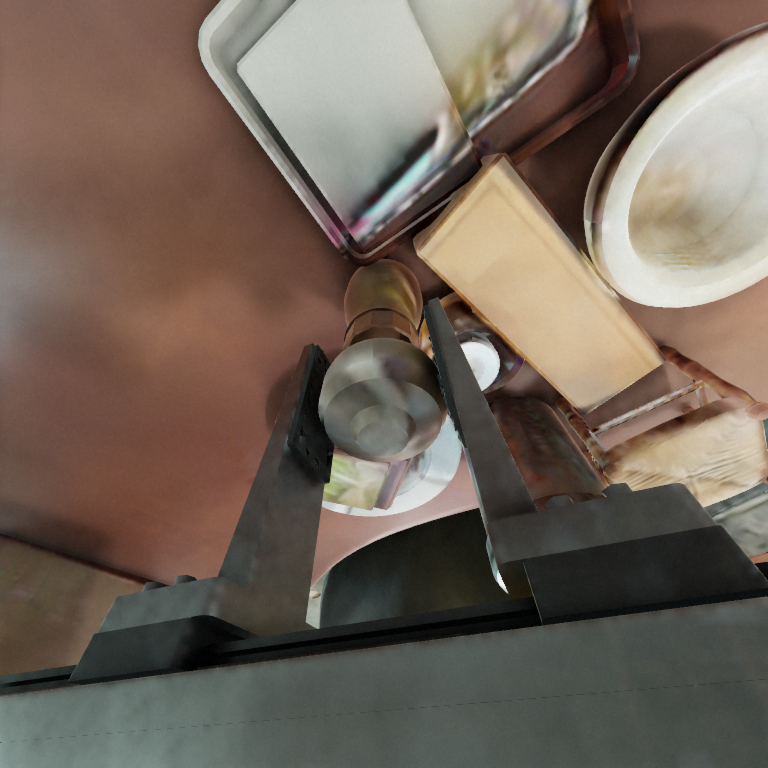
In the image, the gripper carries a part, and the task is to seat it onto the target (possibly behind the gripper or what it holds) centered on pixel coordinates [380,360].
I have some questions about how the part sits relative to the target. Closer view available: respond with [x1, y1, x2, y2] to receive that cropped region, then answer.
[320, 270, 540, 490]
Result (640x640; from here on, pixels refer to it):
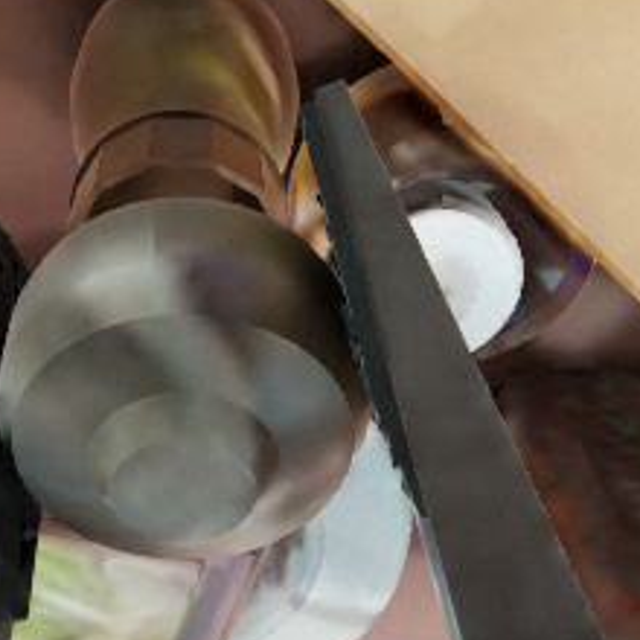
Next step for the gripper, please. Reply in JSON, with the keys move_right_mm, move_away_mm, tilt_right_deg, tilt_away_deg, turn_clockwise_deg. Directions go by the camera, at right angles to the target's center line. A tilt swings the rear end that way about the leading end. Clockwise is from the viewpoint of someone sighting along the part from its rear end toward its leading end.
{"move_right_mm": -1.3, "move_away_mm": 8.3, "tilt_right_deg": -1, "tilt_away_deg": -6, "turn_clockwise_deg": 0}
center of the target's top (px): [177, 263]
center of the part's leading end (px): [183, 337]
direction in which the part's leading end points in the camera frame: [0.00, -0.62, 0.79]
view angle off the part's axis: 38 degrees
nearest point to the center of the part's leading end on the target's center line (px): [171, 390]
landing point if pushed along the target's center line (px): [187, 217]
